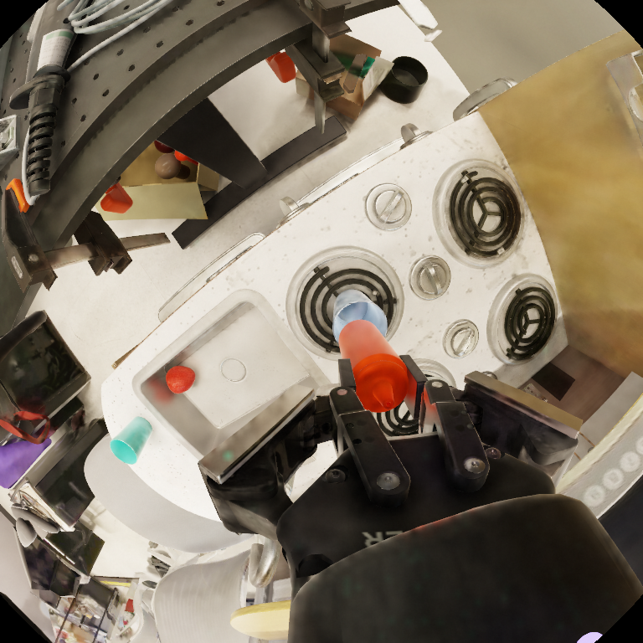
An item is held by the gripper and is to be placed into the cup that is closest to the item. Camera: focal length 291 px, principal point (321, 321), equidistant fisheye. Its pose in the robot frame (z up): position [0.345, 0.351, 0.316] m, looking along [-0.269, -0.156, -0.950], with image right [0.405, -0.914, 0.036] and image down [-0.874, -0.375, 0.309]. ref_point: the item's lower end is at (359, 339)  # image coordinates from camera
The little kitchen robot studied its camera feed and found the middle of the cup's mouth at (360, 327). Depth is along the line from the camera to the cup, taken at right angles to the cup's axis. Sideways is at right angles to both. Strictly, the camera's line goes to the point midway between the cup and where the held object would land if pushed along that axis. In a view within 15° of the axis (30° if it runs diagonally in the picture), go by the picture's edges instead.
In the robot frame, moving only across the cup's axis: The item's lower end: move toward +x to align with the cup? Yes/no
yes
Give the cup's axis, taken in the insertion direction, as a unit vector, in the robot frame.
[0.00, 0.00, -1.00]
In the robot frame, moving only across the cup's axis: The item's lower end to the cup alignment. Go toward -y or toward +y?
-y
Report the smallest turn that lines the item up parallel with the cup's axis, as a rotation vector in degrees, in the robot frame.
[3, -4, 0]
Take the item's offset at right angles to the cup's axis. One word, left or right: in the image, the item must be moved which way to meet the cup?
right
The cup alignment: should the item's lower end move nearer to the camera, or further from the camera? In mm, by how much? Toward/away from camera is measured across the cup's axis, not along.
nearer, 0.2 mm
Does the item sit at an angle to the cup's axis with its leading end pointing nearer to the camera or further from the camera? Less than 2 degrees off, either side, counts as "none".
further
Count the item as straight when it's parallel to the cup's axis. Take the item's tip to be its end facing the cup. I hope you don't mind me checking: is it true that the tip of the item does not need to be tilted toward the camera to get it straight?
No
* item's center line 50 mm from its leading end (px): (369, 362)
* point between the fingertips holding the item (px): (373, 368)
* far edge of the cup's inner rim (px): (370, 349)
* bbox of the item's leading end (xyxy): [338, 319, 379, 359]
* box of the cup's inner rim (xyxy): [333, 302, 386, 352]
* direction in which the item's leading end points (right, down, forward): [-0.01, -0.23, 0.97]
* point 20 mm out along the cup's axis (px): (364, 336)
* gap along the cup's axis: 21.5 mm
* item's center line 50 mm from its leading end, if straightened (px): (371, 368)
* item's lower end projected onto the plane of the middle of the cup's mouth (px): (355, 330)
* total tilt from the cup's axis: 5.0 degrees
